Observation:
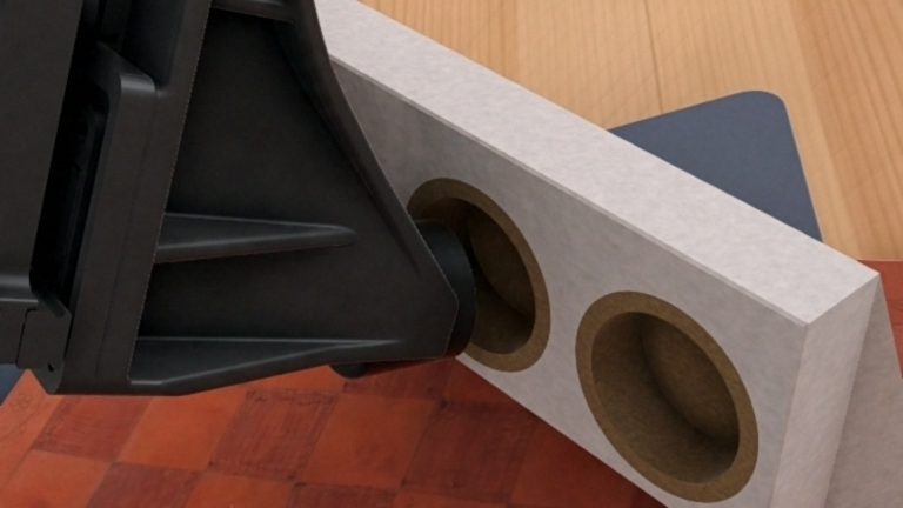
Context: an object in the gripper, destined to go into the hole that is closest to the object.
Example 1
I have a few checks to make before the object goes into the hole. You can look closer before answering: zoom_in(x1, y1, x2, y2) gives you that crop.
zoom_in(320, 120, 600, 400)
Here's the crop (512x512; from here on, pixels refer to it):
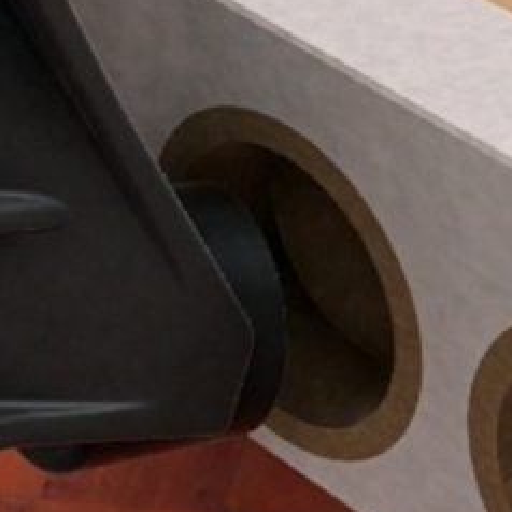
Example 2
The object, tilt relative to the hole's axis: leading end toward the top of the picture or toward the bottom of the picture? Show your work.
Leading end at x=218, y=308
10 mm back along its center line: x=140, y=322
If it were straight, that would be at x=151, y=346
The difference has a component of 25.7 px toward the top of the picture
At about 9.15 px/mm, that's 25.7 / 9.15 = 2.8 mm
Its rear end leans asin(2.8 / 10) = 16° that way, so its leading end points toward the bottom of the picture
Answer: Down
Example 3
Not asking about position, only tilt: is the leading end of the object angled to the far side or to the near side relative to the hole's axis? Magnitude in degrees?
1° to the near side
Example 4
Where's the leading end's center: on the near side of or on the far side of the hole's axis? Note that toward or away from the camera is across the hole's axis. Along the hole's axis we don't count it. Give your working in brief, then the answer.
Leading end at x=218, y=308, hole at x=281, y=286
Gap along the axis ≈ 4.0 mm
Pushed straight in, it lands at x=245, y=293
Its miss has a component of 35.3 px to the far side
Scale that way ≈ 5.03 px/mm
Offset = 35.3 / 5.03 = 7.0 mm
Answer: Far side
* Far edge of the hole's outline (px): x=207, y=327
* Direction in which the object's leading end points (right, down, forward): [0.85, -0.14, 0.51]
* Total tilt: 16°
